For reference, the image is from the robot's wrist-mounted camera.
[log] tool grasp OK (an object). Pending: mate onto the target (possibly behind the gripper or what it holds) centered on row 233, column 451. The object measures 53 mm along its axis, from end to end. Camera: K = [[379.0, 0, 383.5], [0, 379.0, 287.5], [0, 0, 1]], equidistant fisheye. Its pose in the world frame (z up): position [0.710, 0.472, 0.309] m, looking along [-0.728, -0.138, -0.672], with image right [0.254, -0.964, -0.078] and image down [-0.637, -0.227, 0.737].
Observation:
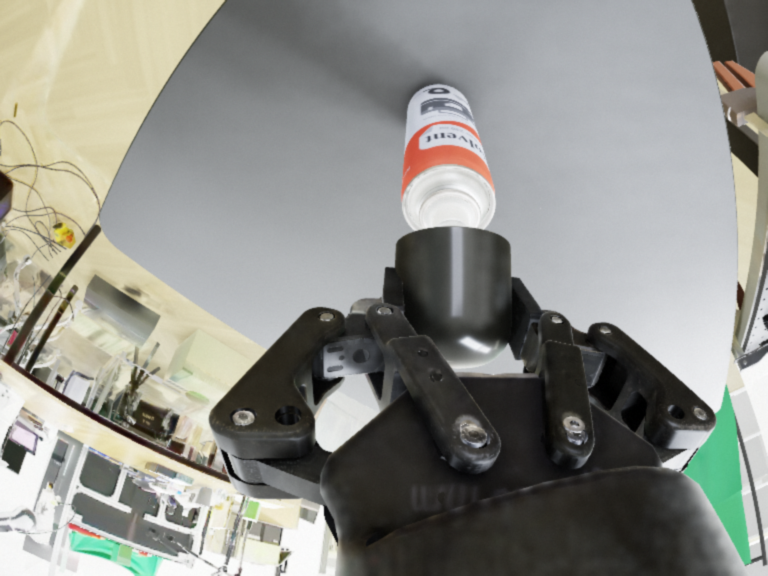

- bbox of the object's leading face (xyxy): [395, 225, 510, 265]
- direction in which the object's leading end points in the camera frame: [0.06, -0.97, 0.23]
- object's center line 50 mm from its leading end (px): (450,360)
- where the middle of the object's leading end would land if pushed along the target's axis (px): (451,227)
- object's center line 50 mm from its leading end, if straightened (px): (459,340)
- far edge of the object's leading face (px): (456,265)
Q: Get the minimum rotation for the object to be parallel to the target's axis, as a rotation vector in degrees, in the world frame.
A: [-8, 28, 0]
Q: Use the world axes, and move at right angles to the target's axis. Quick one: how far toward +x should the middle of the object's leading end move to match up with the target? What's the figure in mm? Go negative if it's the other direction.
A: -3.6
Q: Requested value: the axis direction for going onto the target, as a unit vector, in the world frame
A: [0.00, 0.00, -1.00]
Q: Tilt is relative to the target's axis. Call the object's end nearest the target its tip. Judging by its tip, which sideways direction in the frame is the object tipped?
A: Right
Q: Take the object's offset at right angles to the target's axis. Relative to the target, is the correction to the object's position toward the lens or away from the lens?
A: Away from the lens
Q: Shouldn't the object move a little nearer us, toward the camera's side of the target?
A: No
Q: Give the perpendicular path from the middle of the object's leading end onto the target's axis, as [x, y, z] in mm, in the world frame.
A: [-3.6, -1.4, 0.0]
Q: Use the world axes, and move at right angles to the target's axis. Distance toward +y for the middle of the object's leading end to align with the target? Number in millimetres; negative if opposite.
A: -1.4
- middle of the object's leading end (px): (453,248)
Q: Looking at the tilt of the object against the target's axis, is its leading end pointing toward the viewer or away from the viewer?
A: toward
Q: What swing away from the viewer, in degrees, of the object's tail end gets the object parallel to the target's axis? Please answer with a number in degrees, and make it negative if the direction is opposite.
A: -28
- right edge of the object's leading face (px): (510,248)
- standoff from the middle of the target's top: 15.2 mm
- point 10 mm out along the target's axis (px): (452,247)
